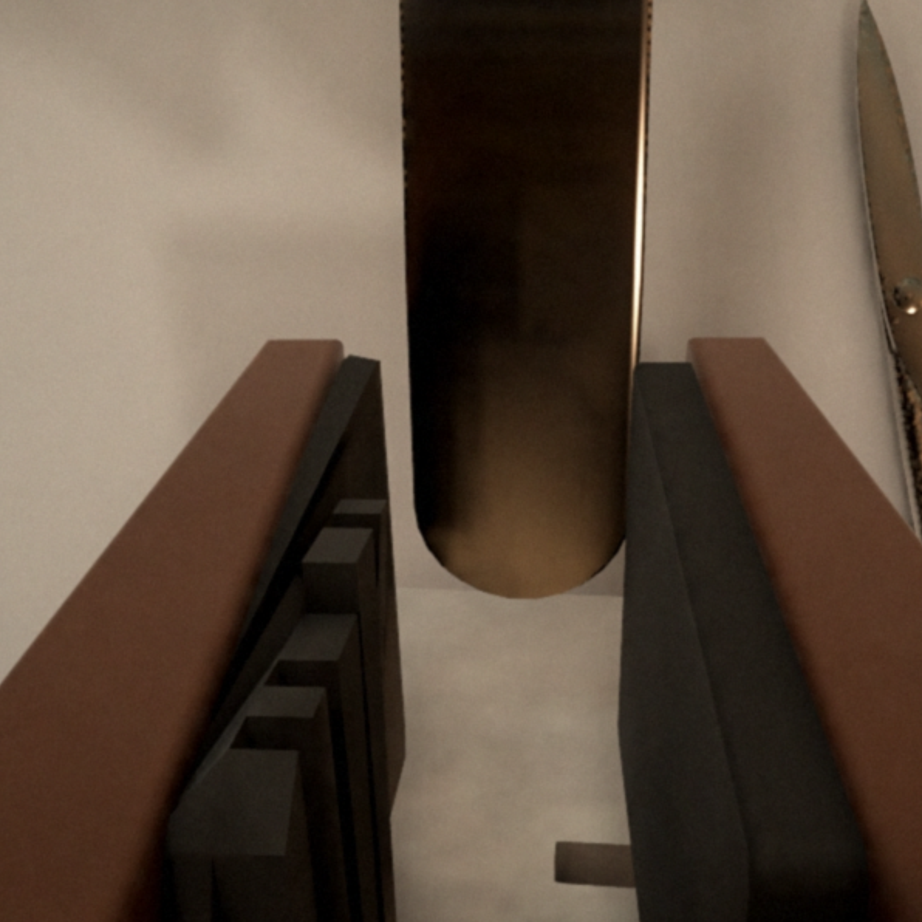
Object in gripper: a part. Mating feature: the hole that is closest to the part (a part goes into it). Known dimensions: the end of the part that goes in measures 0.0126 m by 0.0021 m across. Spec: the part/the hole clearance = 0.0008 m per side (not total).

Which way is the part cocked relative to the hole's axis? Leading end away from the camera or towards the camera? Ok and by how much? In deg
1 degree away

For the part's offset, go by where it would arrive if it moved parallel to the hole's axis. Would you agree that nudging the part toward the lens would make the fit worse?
No

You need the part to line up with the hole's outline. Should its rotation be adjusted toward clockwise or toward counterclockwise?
It should be adjusted toward clockwise.
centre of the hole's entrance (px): [664, 868]
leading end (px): [522, 589]
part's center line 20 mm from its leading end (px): [524, 270]
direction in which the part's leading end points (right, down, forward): [0.01, 0.90, 0.43]
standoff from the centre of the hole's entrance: 18.7 mm
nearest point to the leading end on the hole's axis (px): [682, 623]
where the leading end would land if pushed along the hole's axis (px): [521, 826]
